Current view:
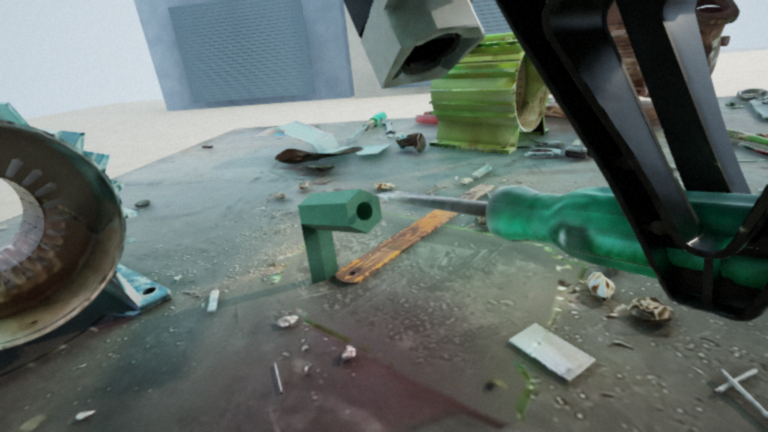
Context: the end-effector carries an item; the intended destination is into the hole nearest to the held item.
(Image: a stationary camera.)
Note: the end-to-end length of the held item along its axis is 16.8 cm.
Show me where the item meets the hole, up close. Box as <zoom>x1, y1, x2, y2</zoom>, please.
<zoom>320, 150, 420, 250</zoom>
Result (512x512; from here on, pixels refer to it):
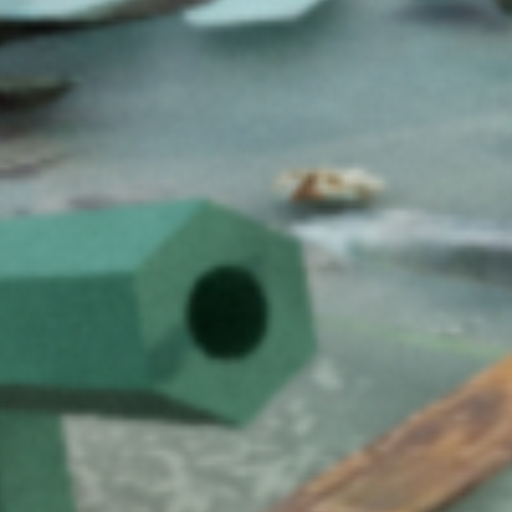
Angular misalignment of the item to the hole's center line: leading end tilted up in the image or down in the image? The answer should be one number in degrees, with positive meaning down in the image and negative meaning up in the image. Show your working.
Leading end at x=299, y=227
30 mm back along its center line: x=470, y=251
If it were straight, that would be at x=488, y=212
The difference has a component of 37.8 px down in the image
At about 11.6 px/mm, that's 37.8 / 11.6 = 3.3 mm
Its tail end leans asin(3.3 / 30) = 6° that way, so its leading end points up in the image
=> -6
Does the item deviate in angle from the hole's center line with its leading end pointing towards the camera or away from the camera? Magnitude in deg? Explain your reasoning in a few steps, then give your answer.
If it were straight, the item would be seen about 33° from end-on
It's seen about 30° from end-on
Its tail end leans 33 - 30 = 3° towards the camera, so its leading end points away from the camera
=> 3 deg away
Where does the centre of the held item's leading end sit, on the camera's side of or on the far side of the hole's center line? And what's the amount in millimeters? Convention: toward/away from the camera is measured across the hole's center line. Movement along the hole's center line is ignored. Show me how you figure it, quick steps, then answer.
Leading end at x=299, y=227, hole at x=228, y=313
Gap along the axis ≈ 2.3 mm
Pushed straight in, it lands at x=286, y=228
Its miss has a component of 62.8 px away from the camera
Scale that way ≈ 8.58 px/mm
Offset = 62.8 / 8.58 = 7.3 mm
=> 7.3 mm to the far side
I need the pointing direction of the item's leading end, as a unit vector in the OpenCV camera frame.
[-0.50, -0.12, 0.86]
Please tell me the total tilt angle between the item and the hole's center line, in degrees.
7
